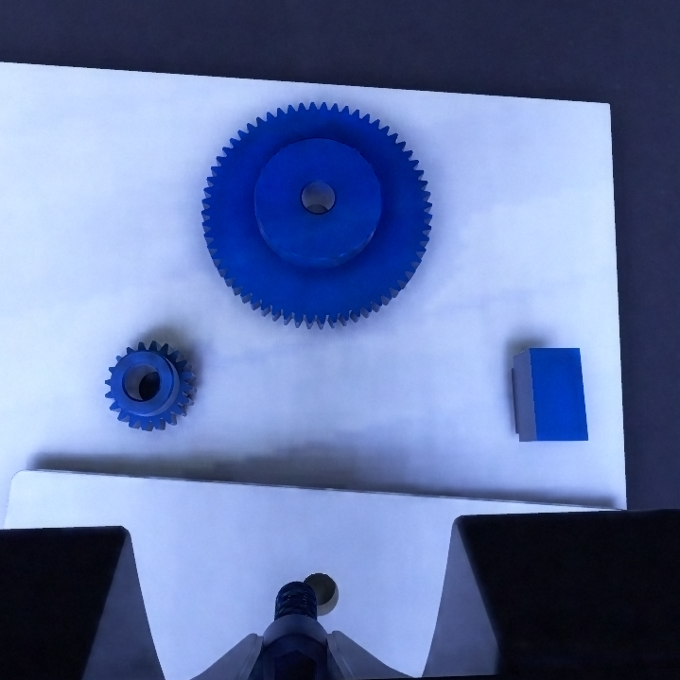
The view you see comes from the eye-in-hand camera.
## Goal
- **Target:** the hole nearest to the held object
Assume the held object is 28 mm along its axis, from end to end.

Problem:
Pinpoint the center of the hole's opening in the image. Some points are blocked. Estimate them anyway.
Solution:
[318, 594]
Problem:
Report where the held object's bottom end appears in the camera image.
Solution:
[296, 600]
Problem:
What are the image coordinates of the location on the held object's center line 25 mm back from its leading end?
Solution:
[295, 663]
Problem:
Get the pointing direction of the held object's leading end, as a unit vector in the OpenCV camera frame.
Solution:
[-0.01, 0.05, 1.00]
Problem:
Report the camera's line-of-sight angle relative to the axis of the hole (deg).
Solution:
8°
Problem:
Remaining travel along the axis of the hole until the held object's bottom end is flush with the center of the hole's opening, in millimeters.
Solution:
Can't tell exactly when looking along the axis: probably 12 to 35 mm. A side view would help.
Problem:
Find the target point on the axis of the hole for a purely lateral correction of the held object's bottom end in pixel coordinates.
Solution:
[323, 618]
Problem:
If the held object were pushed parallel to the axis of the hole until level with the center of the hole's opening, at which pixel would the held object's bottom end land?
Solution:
[295, 579]
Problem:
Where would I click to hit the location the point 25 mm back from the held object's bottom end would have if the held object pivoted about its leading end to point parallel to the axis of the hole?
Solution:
[296, 624]
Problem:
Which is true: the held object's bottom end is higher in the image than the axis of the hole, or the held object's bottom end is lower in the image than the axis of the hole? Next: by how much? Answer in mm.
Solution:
Higher, 3.2 mm
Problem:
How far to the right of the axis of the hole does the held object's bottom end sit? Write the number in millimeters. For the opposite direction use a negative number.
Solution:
-5.4
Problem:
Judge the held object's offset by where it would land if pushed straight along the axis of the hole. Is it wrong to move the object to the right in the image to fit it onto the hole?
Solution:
No
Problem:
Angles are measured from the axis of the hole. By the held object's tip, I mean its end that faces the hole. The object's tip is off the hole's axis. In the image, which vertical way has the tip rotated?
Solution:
Up
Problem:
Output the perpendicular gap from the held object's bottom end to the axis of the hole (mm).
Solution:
6.3 mm
